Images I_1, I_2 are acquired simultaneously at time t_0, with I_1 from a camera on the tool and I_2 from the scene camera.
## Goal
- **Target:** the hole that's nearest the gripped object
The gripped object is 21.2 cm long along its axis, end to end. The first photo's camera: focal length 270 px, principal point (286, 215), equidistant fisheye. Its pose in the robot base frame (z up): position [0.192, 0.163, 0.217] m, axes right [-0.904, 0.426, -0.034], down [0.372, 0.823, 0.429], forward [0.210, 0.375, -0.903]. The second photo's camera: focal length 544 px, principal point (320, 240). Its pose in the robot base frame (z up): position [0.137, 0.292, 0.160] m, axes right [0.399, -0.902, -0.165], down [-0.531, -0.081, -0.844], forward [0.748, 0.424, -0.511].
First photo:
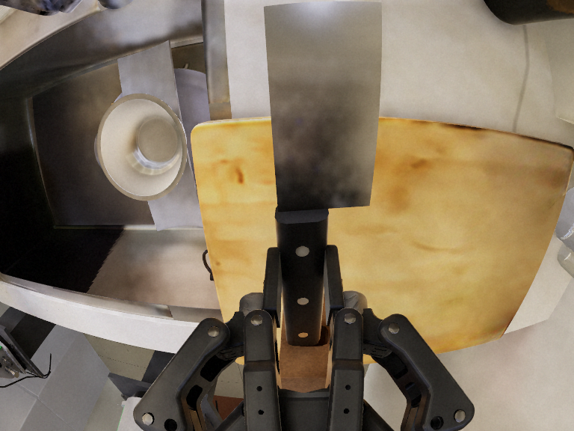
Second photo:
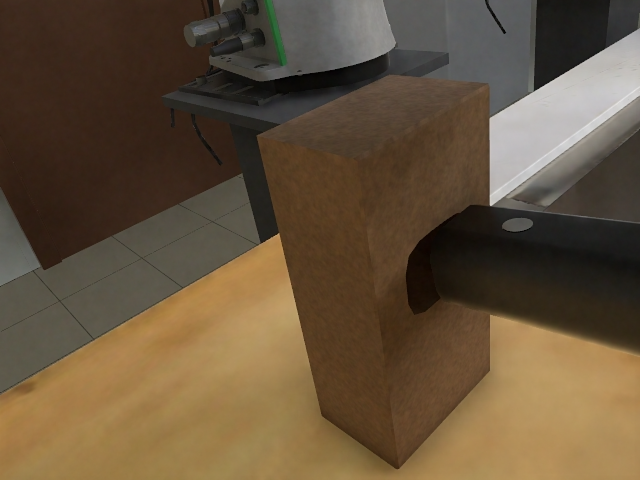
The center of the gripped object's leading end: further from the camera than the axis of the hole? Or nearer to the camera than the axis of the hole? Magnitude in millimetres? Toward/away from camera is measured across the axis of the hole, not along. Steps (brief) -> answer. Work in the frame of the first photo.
The first photo: leading end at (303, 335), hole at (310, 335)
The second photo: leading end at (459, 251), hole at (440, 262)
Let g be the gap along the axis, d the offset away from the first photo's camera, and s the offset to the right in the first photo
s ≈ -6.2 mm
In the first photo it looks 0.5 mm out along the axis: 0.63 g + 0.78 d + 0.02 s = 0.5
In the second photo it looks -4.4 mm across the axis (down is positive): 0.76 d + 0.65 s = -4.4
Solving: g = 1.6 mm, d = -0.5 mm
Final answer: nearer, 0.5 mm

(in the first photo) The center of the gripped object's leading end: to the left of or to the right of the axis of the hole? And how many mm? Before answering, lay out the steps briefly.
Leading end at (303, 335), hole at (310, 335)
Gap along the axis ≈ 1.5 mm
Pushed straight in, it lands at (303, 336)
Its miss has a component of 7.8 px to the left
Scale that way ≈ 1.27 px/mm
Offset = 7.8 / 1.27 = 6.1 mm
Final answer: left, 6.1 mm

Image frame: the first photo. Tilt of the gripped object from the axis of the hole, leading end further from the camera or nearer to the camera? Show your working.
Leading end at (303, 335)
50 mm back along its center line: (302, 296)
If it were straight, that would be at (301, 288)
The difference has a component of 7.7 px nearer to the camera
At about 1.0 px/mm, that's 7.7 / 1.0 = 7.7 mm
Its rear end leans asin(7.7 / 50) = 9° that way, so its leading end points further from the camera
Final answer: further
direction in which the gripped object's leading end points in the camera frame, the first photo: [0.06, 0.83, 0.56]
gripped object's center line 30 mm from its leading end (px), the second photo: (573, 272)
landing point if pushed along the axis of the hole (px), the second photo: (454, 249)

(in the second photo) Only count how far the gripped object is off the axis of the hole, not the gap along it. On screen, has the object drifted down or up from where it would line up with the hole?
Up

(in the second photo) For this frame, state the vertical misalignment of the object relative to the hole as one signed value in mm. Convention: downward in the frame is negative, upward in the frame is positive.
+4.3 mm

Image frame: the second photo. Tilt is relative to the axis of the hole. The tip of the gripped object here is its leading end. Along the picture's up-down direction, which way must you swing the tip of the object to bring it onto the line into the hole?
Upward

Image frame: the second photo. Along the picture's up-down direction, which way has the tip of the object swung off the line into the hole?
Downward
